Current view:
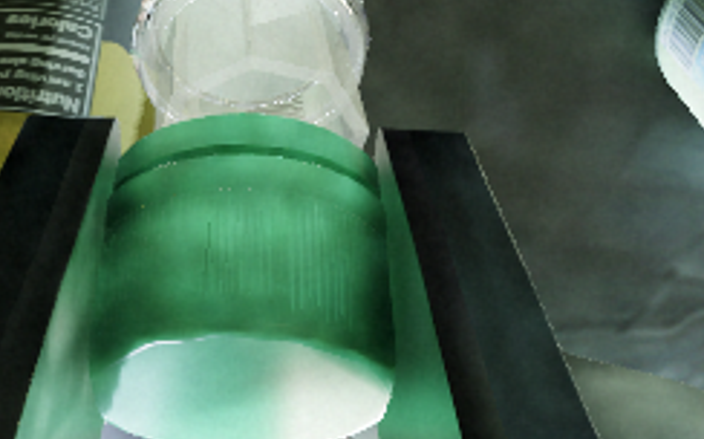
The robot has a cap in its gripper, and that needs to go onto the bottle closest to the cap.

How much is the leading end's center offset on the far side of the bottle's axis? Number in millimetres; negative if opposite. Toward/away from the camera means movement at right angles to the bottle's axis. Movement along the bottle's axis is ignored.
0.3

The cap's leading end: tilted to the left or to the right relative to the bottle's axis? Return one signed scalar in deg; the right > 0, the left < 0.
5

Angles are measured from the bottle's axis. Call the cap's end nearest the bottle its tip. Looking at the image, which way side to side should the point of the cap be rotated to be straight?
Left

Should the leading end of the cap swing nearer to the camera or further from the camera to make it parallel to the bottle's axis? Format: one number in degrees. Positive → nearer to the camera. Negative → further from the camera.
-13

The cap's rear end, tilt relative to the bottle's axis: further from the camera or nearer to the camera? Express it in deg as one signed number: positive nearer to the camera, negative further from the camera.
-13
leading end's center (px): [247, 198]
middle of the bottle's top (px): [261, 145]
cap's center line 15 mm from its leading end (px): [241, 360]
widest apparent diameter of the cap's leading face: 278 px
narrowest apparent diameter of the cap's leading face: 156 px
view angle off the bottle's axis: 40 degrees
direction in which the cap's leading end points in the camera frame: [0.00, -0.73, 0.68]
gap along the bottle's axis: 6.9 mm
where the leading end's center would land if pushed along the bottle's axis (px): [243, 149]
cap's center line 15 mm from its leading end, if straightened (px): [257, 336]
